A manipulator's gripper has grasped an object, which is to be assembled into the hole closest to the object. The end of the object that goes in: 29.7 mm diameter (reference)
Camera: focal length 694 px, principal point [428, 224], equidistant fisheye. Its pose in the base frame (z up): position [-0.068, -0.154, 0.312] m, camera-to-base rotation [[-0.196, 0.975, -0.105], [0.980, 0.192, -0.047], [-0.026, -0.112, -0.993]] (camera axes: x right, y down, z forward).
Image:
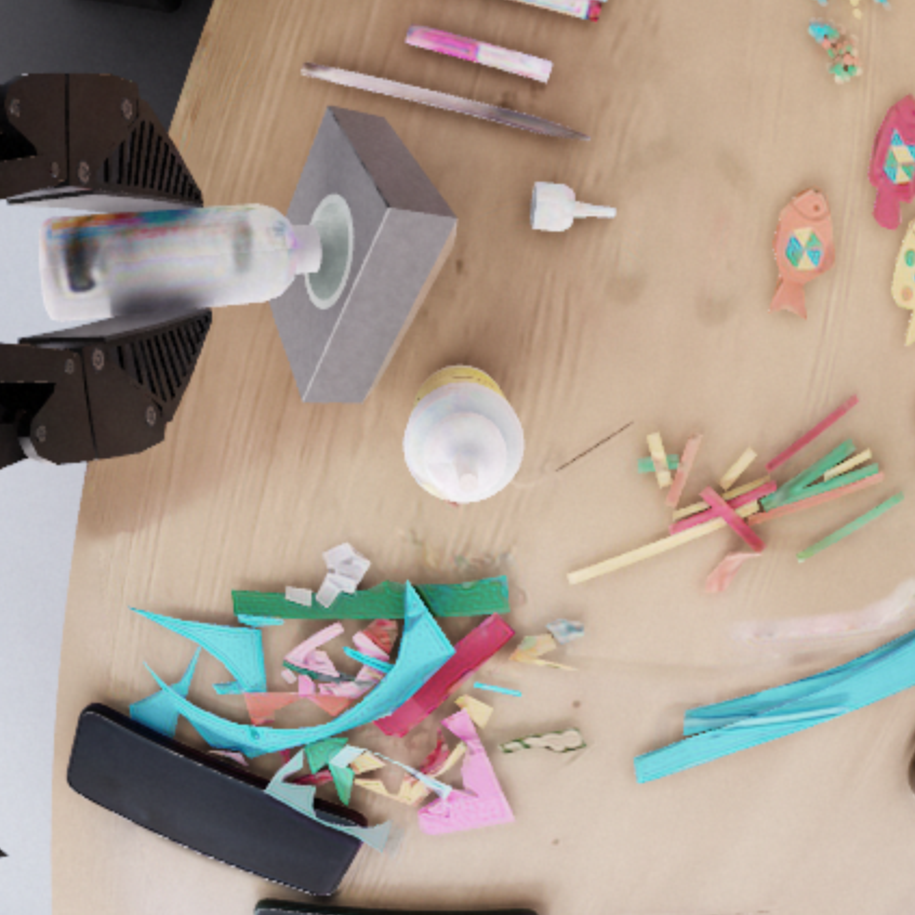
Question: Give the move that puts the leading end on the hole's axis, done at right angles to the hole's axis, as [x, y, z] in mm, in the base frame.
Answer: [0.5, -0.9, -1.4]
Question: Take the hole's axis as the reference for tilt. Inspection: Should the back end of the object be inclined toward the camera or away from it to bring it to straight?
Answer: The back end should be inclined 4.6° toward the camera.
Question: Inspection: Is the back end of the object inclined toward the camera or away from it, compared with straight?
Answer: The back end is inclined 4.6° away from the camera.
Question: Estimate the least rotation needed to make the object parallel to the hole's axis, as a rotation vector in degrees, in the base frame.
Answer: [-5, -7, -9]
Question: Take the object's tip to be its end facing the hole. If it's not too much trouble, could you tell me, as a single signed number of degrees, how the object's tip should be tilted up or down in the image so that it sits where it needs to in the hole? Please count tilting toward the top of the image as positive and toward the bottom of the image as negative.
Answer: -11.0°
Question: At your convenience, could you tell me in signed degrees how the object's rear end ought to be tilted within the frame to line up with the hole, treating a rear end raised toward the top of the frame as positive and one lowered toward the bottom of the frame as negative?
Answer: +11.0°
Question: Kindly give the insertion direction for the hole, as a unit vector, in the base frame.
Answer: [-0.10, 0.82, -0.57]
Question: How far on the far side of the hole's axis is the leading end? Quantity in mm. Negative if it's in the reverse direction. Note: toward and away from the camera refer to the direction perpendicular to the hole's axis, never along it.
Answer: -2
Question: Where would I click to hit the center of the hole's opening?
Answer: [326, 251]
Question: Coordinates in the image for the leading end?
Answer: [313, 248]
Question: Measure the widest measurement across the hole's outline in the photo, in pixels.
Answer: 97
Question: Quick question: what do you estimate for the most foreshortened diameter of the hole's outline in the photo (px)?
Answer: 40
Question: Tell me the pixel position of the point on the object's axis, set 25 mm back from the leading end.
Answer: [238, 254]
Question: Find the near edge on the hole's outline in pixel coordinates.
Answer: [348, 253]
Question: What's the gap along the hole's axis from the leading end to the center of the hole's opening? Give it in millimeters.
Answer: 6 mm
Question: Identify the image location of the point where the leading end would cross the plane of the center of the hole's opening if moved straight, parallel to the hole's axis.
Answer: [329, 250]
